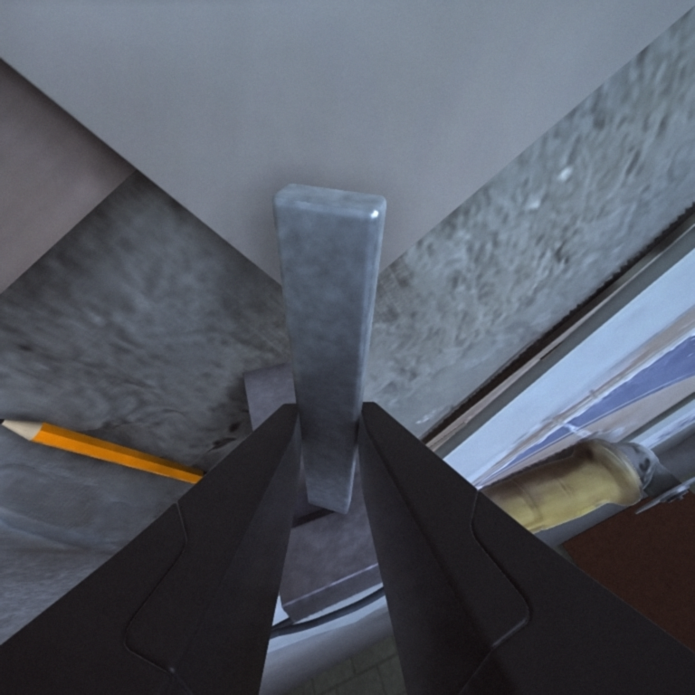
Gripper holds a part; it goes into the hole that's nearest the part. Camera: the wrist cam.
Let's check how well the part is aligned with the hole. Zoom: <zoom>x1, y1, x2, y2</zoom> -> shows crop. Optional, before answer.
<zoom>270, 380, 440, 550</zoom>
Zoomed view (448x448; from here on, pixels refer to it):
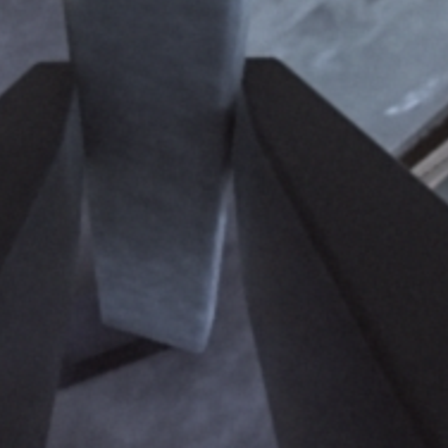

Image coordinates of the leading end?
[158, 318]

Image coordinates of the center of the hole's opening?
[110, 326]

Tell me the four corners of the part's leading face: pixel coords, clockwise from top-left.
[115, 280], [215, 310], [203, 357], [99, 325]

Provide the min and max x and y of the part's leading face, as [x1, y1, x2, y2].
[99, 280, 215, 357]

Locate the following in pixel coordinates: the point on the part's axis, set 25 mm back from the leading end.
[158, 230]

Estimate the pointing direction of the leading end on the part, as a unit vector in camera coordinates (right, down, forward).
[-0.04, 0.72, 0.69]

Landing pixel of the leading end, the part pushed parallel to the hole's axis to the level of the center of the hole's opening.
[158, 324]

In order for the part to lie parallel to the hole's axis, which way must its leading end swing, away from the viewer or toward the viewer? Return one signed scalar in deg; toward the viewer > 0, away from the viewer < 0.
0.9

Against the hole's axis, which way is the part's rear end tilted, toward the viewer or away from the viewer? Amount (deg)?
0.9 degrees toward

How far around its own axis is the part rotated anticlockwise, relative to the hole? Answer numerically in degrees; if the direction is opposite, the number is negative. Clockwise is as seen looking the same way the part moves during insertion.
-35.6

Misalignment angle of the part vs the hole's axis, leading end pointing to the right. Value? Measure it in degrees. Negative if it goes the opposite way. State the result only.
-1.5

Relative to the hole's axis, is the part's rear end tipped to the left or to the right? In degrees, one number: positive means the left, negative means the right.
-1.5

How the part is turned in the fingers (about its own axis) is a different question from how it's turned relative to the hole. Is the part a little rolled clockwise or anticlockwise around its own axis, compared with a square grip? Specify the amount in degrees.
18.4 degrees clockwise

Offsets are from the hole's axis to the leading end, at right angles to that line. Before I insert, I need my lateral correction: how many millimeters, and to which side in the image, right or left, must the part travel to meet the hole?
6 mm, left

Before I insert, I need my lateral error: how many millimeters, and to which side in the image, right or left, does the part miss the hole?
6 mm, right
